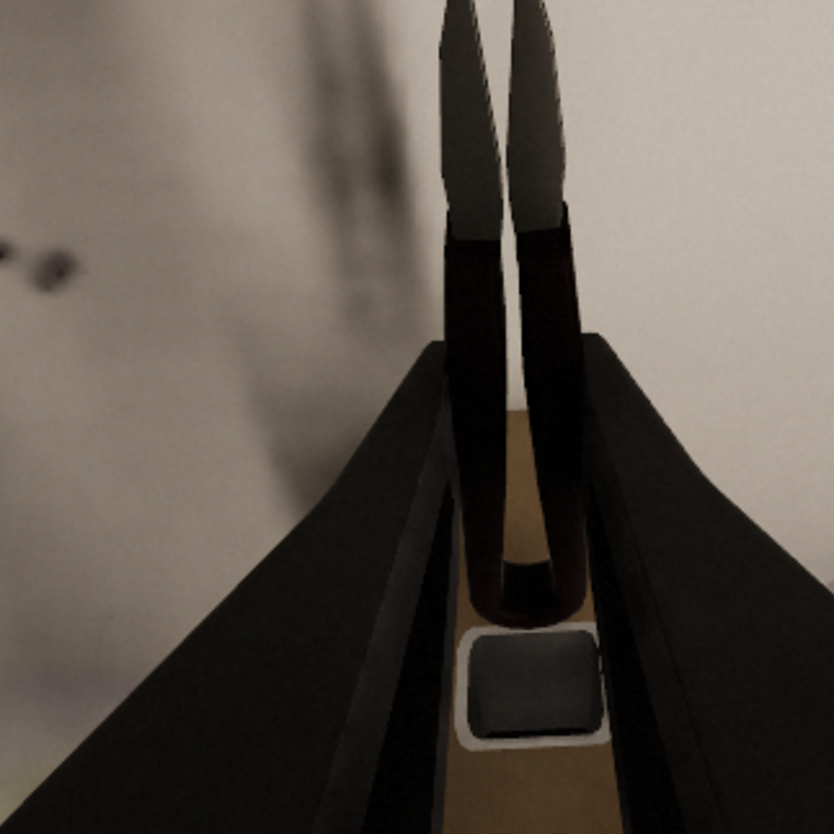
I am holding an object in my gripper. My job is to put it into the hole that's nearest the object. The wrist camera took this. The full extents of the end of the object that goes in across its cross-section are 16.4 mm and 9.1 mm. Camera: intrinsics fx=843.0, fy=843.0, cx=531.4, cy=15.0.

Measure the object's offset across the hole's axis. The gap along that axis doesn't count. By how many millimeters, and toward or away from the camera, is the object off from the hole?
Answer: 2 mm toward the camera.
